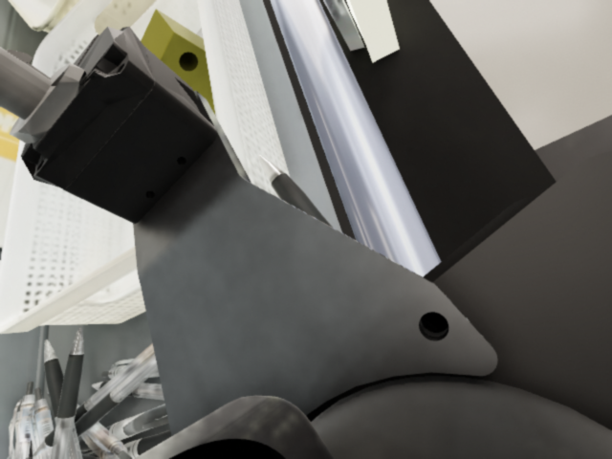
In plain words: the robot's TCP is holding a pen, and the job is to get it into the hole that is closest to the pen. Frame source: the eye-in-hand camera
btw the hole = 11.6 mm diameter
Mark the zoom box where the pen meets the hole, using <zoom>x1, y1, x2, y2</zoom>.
<zoom>120, 0, 370, 250</zoom>
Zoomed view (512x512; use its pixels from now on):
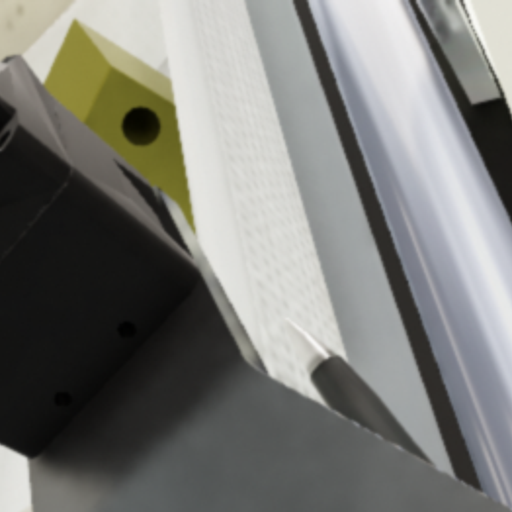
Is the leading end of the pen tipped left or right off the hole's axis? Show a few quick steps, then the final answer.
Leading end at (285, 320)
30 mm back along its center line: (364, 416)
If it were straight, that would be at (349, 406)
The difference has a component of 16.9 px right
At about 4.62 px/mm, that's 16.9 / 4.62 = 3.7 mm
Its tail end leans asin(3.7 / 30) = 7° that way, so its leading end points left
Answer: left
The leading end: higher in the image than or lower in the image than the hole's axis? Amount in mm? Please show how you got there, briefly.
Leading end at (285, 320), hole at (141, 126)
Gap along the axis ≈ 104.5 mm
Pushed straight in, it lands at (136, 118)
Its miss has a component of 8.9 px toward the top of the picture
Scale that way ≈ 3.41 px/mm
Offset = 8.9 / 3.41 = 2.6 mm
Answer: higher, 2.6 mm
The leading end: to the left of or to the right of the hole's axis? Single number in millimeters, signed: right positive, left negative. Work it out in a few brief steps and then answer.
Leading end at (285, 320), hole at (141, 126)
Gap along the axis ≈ 104.5 mm
Pushed straight in, it lands at (136, 118)
Its miss has a component of 3.0 px left
Scale that way ≈ 3.32 px/mm
Offset = 3.0 / 3.32 = 0.9 mm
Answer: -0.9
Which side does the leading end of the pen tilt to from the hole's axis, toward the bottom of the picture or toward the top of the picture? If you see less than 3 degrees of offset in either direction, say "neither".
up
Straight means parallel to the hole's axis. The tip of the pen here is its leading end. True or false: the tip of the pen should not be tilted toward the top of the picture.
True
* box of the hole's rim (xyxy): [121, 106, 160, 146]
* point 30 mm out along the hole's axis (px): (175, 173)
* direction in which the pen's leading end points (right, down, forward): [-0.59, -0.74, 0.32]
